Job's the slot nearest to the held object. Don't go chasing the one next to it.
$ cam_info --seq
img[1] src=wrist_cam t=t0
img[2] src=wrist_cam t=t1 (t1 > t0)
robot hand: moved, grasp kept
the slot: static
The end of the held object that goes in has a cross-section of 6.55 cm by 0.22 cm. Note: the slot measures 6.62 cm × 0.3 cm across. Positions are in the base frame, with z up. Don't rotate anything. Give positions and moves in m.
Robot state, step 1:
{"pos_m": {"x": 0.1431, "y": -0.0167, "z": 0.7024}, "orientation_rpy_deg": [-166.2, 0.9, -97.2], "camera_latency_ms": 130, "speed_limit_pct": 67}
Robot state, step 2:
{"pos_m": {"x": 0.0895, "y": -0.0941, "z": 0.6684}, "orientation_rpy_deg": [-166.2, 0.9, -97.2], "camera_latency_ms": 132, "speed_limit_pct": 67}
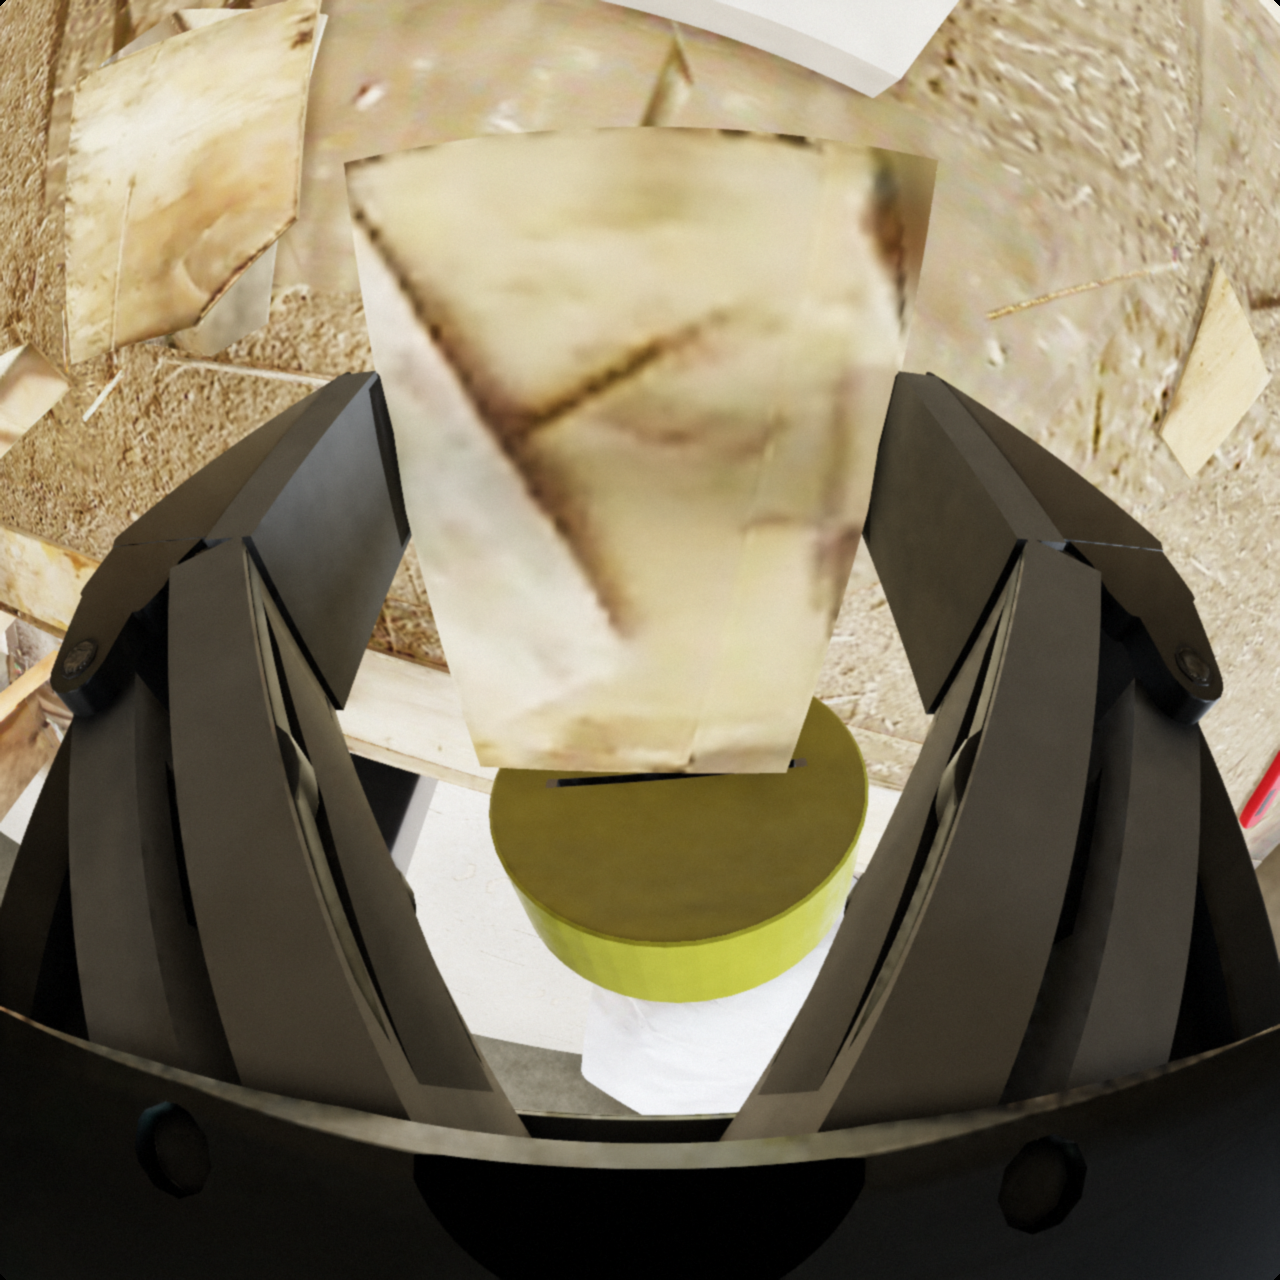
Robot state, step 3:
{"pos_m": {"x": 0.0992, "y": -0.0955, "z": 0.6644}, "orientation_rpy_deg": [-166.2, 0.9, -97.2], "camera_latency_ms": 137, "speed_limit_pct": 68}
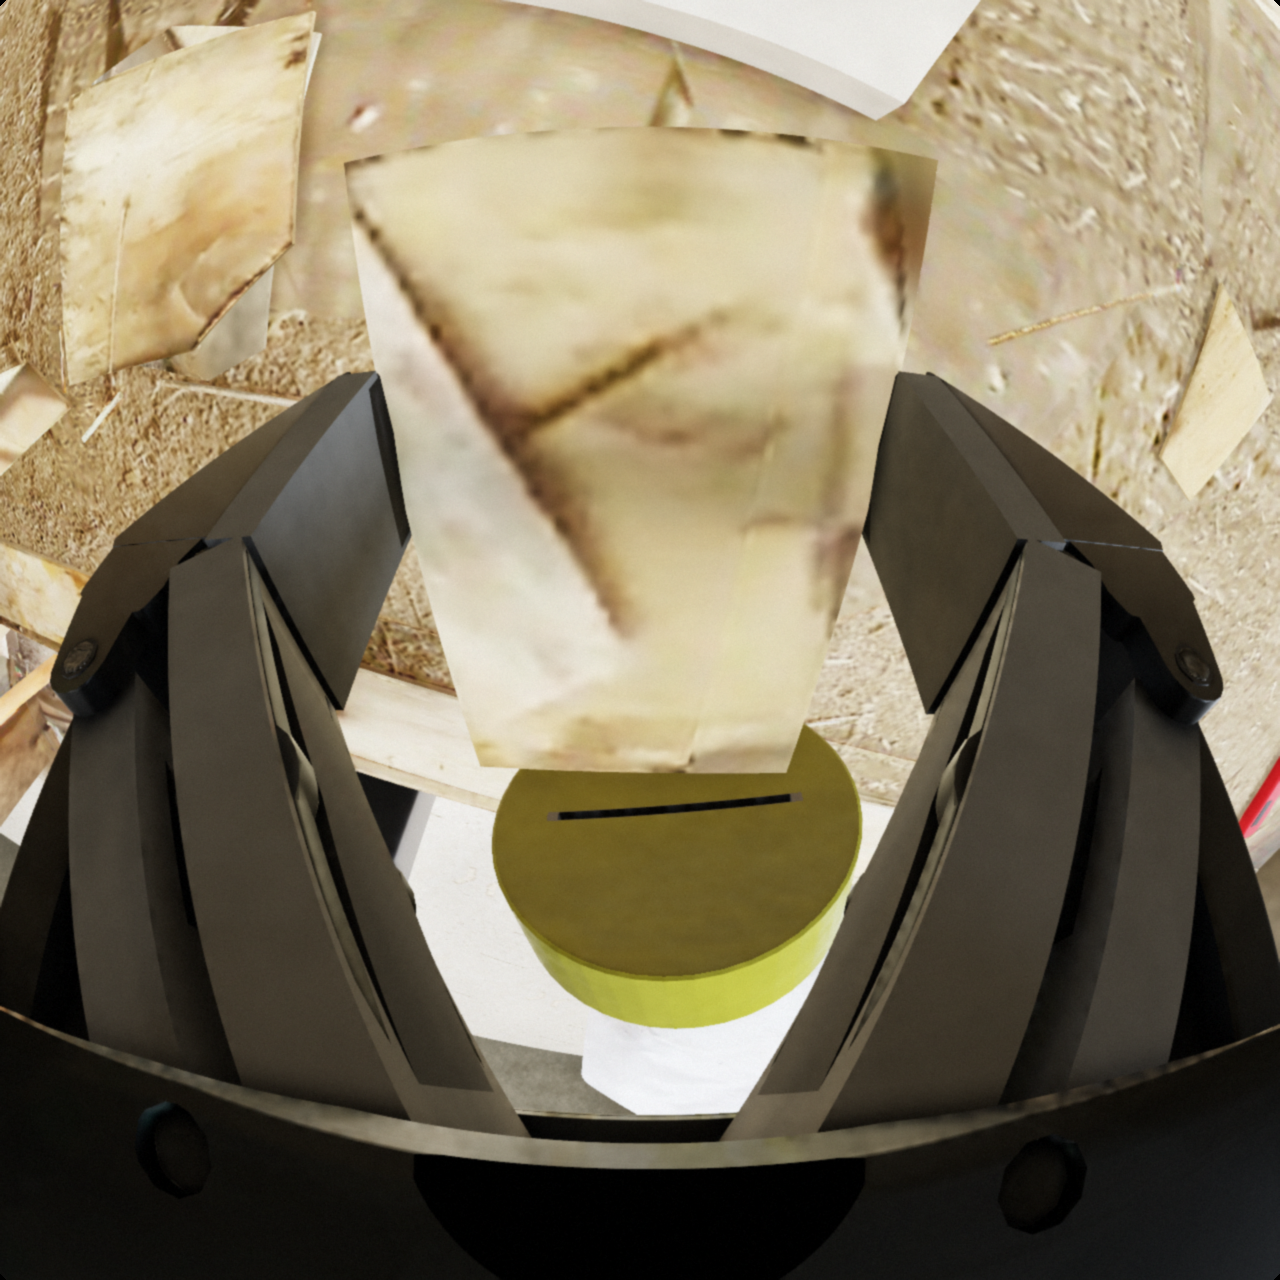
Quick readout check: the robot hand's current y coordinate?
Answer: -0.0955
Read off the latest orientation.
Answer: [-166.2, 0.9, -97.2]
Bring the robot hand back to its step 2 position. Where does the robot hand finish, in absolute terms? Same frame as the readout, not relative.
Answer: {"x": 0.0895, "y": -0.0941, "z": 0.6684}
